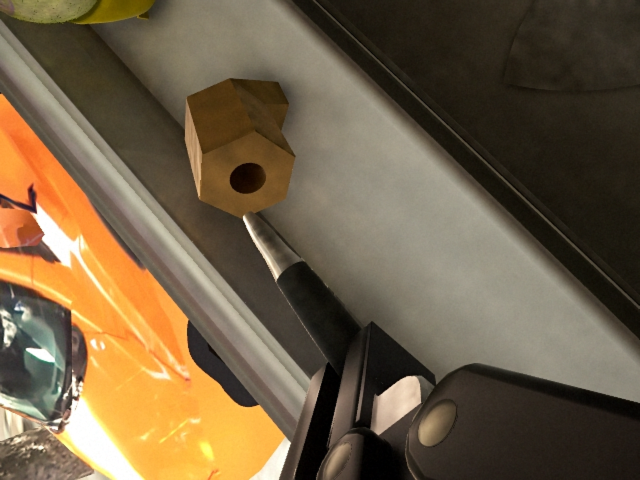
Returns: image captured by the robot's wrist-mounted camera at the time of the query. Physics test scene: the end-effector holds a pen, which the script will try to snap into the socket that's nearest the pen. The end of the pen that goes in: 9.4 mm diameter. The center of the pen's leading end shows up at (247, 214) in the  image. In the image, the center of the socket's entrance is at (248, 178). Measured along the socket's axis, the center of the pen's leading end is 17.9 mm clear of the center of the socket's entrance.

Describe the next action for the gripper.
Tilt the pen's rear end 14° to the left and 17° nearer to the camera, pivoting on its leading end. Move the pen 4.3 mm to the right. Then guide it straight in.
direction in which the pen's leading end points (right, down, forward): [-0.59, -0.71, 0.38]
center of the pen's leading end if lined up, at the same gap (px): (261, 211)
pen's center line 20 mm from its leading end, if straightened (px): (264, 261)
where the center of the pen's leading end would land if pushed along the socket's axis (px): (235, 181)
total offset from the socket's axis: 4.3 mm
